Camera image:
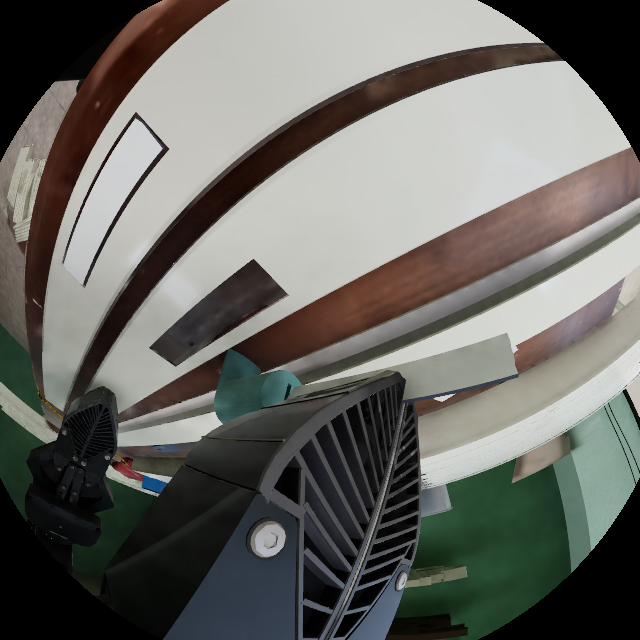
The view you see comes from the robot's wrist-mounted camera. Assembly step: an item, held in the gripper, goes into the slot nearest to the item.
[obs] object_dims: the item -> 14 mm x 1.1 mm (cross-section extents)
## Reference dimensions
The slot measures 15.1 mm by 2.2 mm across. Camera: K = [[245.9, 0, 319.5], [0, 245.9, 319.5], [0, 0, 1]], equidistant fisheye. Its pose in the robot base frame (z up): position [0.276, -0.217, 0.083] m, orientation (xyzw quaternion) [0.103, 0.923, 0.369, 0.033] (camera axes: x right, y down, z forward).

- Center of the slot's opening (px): x=286, y=400
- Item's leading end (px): x=286, y=400
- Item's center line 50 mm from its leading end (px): x=413, y=379
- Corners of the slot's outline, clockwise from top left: x=288, y=382, x=291, y=385, x=283, y=418, x=280, y=416
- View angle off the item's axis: 39°
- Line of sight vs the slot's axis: 45°
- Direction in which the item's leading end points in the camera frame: [-0.72, 0.31, 0.63]
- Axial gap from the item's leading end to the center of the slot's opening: 5.1 mm
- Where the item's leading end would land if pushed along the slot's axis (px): x=277, y=401
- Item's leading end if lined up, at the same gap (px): x=295, y=399
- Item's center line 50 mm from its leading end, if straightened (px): x=419, y=378
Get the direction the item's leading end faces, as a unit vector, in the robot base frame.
[0.84, 0.49, -0.25]
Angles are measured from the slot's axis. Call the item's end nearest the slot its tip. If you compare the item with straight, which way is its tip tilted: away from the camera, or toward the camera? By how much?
Away from the camera, 7 degrees
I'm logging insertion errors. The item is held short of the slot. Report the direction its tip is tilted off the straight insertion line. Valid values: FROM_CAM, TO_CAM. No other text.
FROM_CAM
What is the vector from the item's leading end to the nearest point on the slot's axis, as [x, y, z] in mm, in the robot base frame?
[-2.2, 3.8, -2.4]
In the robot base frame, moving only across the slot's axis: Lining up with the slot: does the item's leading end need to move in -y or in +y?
+y
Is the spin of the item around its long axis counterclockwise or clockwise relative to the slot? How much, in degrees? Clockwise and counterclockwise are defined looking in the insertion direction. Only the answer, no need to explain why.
Clockwise, 21°
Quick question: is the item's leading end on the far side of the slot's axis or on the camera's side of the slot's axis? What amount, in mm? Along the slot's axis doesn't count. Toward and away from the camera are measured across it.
Camera's side, 5.0 mm
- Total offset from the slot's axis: 5.0 mm
